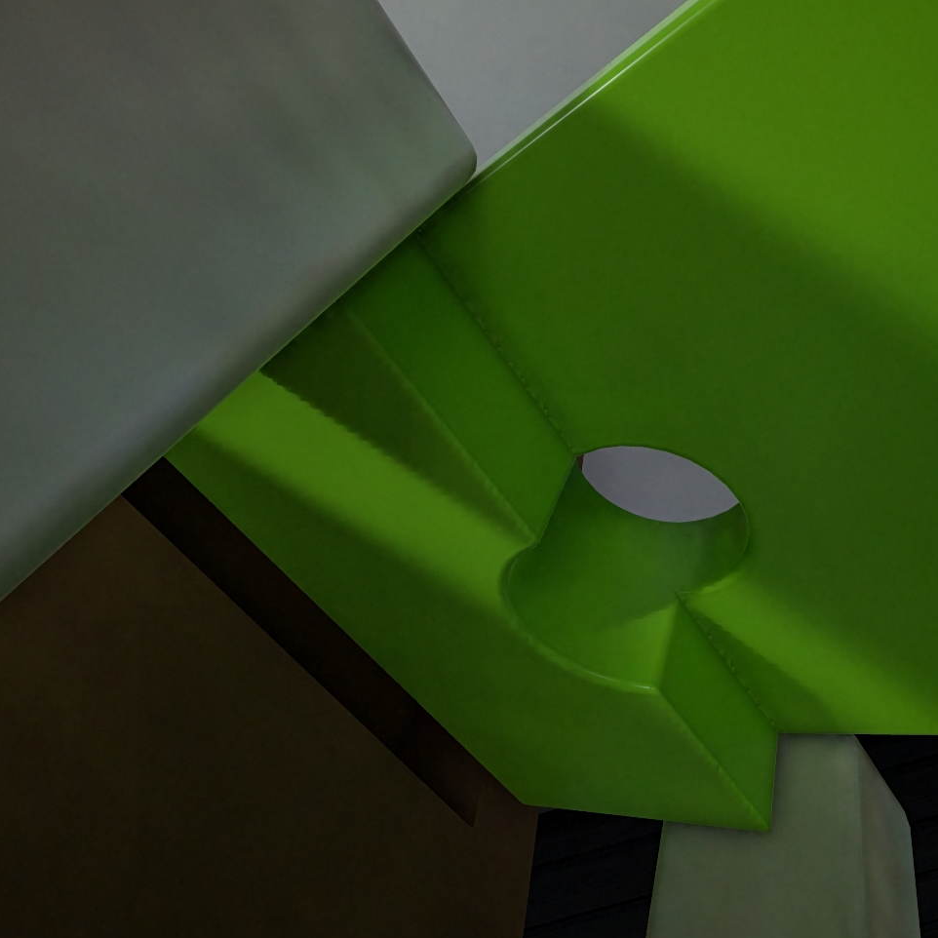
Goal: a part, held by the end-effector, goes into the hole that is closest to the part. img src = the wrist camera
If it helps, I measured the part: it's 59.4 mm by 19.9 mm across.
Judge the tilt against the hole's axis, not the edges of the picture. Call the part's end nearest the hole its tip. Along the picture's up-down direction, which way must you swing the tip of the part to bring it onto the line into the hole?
Downward
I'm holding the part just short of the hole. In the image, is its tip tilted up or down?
Up
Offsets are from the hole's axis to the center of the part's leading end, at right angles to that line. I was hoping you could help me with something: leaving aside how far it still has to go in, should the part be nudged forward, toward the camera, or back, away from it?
forward
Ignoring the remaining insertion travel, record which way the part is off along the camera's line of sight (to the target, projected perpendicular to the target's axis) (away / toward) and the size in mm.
Away, 1.9 mm
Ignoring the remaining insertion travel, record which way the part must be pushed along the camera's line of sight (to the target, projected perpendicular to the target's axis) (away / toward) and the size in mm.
Toward, 1.9 mm
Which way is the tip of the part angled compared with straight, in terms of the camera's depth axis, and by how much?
Away from the camera, 12°
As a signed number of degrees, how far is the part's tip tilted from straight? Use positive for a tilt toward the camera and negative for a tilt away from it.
-12°
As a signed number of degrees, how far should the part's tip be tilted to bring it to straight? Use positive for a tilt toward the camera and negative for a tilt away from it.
+12°
